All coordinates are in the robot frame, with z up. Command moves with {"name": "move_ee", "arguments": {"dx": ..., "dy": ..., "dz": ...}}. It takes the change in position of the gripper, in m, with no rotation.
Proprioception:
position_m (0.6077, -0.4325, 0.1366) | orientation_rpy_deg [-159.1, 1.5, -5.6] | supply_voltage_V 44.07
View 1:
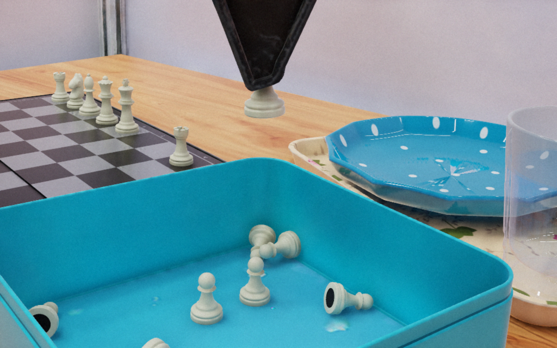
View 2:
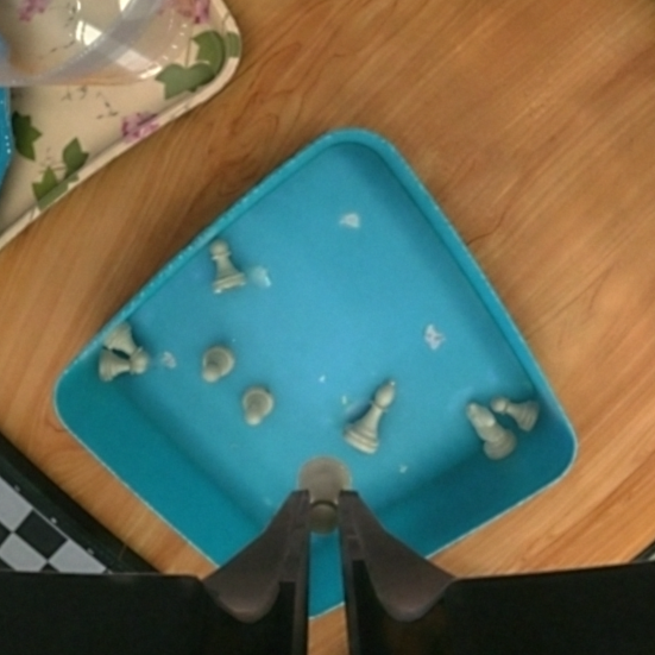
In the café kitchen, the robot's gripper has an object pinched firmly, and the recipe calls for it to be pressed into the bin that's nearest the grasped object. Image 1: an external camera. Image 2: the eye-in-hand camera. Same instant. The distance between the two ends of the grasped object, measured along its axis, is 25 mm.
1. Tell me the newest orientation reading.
[-159.1, 1.5, -5.6]

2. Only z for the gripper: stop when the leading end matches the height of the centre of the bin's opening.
{"name": "move_ee", "arguments": {"dx": 0.0000, "dy": 0.0000, "dz": -0.0598}}

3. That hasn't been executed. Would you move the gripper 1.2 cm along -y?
{"name": "move_ee", "arguments": {"dx": 0.0000, "dy": -0.0120, "dz": 0.0000}}
